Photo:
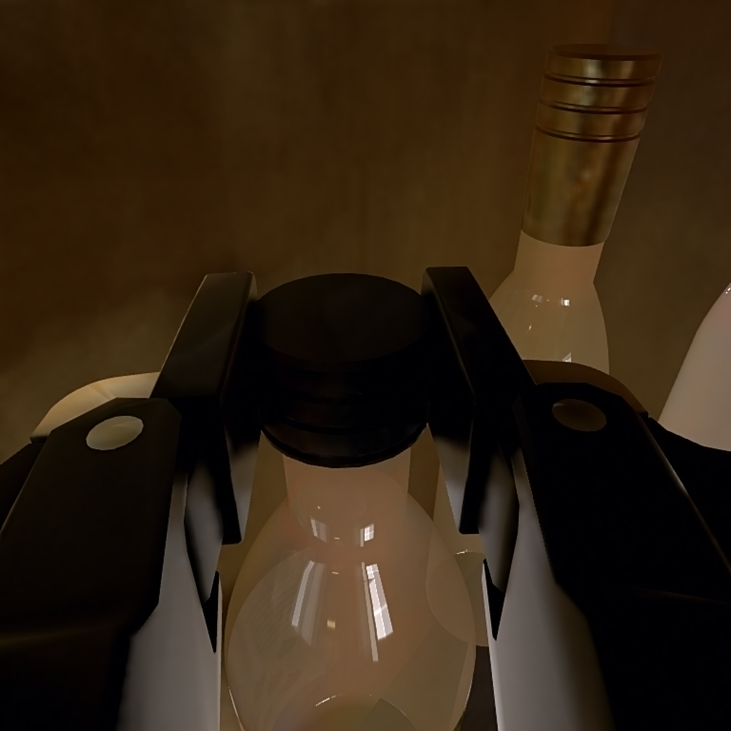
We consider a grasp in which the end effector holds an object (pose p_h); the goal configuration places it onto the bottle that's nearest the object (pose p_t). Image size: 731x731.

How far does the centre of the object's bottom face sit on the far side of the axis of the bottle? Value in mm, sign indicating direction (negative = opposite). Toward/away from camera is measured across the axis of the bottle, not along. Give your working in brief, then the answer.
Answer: Leading end at (343, 407), bottle at (346, 447)
Gap along the axis ≈ 14.3 mm
Pushed straight on, it lands at (345, 465)
Its miss has a component of 17.9 px nearer to the camera
Scale that way ≈ 3.75 px/mm
Offset = 17.9 / 3.75 = 4.8 mm
=> -4.8
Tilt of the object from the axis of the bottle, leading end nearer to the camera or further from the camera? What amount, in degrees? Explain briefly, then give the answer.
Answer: If it were straight, the object would be seen about 50° from end-on
It's seen about 51° from end-on
Its back end leans 51 - 50 = 1° further from the camera, so its leading end points nearer to the camera
=> nearer, 1 degree
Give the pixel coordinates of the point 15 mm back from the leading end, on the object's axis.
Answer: (341, 333)
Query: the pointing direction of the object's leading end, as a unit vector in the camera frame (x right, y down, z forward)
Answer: [0.00, 0.82, 0.57]
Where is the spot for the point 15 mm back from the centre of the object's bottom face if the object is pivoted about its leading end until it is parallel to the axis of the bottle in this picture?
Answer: (342, 334)
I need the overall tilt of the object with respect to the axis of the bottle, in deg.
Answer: 2 degrees
